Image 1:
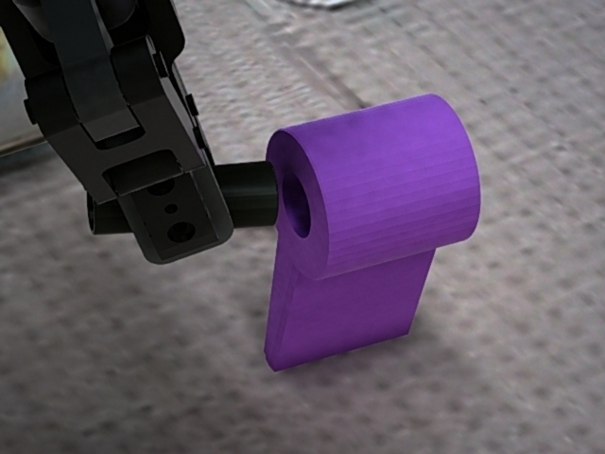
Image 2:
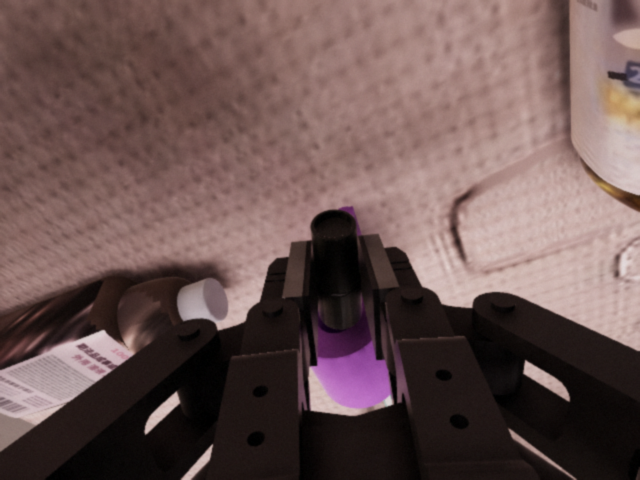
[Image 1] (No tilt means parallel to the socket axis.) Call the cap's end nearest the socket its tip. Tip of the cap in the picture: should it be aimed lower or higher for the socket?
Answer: higher
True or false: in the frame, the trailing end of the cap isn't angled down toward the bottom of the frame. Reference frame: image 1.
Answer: True
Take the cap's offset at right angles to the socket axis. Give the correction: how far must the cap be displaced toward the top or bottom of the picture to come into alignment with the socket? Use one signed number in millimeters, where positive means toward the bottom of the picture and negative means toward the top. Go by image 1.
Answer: +4 mm
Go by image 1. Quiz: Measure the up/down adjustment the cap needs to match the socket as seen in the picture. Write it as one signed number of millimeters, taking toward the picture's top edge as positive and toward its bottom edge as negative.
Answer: -4 mm
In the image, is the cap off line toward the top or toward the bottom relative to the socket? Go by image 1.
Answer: Toward the top
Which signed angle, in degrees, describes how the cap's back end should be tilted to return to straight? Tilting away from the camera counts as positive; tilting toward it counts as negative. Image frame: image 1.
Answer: -7°
